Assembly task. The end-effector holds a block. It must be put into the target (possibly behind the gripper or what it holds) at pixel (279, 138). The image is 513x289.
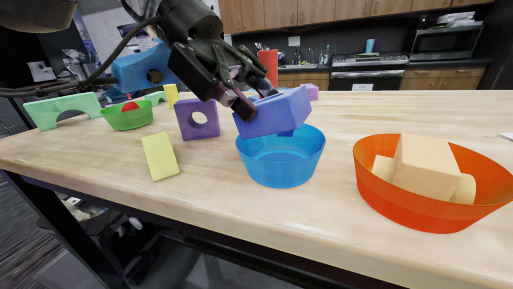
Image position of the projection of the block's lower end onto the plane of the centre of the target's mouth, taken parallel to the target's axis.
(279,136)
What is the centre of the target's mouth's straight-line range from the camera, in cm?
24.9 cm
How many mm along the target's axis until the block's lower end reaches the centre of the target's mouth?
16.3 mm
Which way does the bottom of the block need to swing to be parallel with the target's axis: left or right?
left
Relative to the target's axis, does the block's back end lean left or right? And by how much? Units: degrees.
left, 16 deg
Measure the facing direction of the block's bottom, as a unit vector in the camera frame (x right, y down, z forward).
[0.34, 0.90, 0.28]
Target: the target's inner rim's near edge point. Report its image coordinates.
(279,162)
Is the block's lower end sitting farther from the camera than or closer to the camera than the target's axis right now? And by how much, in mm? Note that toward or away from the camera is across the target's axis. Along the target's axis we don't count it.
Hard to tell from this view: somewhere between 1.0 mm closer and 12.0 mm farther. A closer look or another angle would help.
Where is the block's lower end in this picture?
(278,125)
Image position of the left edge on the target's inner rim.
(236,139)
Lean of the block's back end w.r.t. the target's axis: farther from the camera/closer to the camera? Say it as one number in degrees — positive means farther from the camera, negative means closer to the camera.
9
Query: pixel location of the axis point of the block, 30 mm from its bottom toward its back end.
(271,103)
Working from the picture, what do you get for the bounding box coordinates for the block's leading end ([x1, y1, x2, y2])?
[241, 110, 312, 141]
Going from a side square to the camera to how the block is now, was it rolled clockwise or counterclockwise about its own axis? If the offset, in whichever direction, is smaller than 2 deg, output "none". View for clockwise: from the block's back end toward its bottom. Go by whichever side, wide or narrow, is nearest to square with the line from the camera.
clockwise
